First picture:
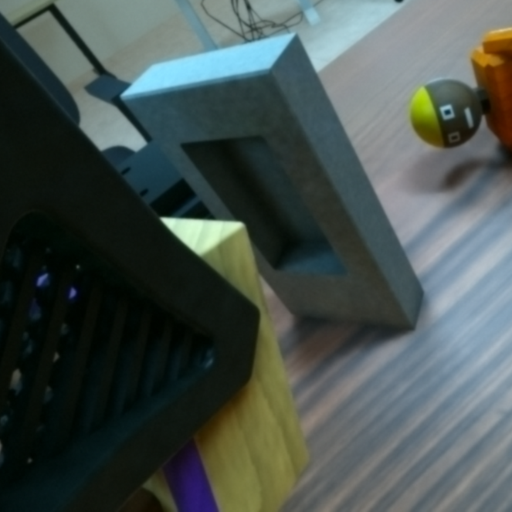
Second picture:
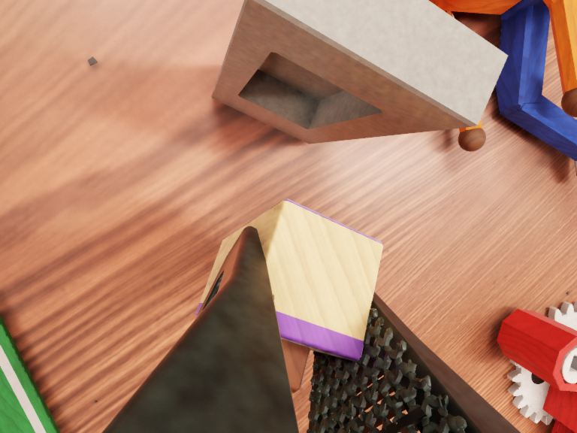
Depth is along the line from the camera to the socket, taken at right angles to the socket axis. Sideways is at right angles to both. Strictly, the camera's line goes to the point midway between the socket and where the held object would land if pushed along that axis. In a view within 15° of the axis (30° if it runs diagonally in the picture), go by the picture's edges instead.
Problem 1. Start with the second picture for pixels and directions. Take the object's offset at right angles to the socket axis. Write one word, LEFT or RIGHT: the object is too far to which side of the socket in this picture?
RIGHT
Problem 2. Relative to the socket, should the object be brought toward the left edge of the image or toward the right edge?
It should be brought toward the left edge.
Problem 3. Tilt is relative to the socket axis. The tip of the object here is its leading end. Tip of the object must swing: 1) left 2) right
2
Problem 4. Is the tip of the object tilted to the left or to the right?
The tip is tilted to the left.
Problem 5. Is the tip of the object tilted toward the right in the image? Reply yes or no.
no
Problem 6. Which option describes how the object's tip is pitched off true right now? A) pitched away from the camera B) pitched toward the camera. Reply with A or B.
A
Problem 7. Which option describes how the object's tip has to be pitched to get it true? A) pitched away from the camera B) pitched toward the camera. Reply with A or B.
B
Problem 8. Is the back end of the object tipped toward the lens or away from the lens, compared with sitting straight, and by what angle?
Toward the lens, 23°
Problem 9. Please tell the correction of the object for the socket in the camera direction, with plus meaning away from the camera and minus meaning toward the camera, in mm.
+1.4 mm
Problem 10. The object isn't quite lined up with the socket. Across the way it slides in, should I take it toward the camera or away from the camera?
away
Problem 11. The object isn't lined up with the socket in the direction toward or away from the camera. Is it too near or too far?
Too near
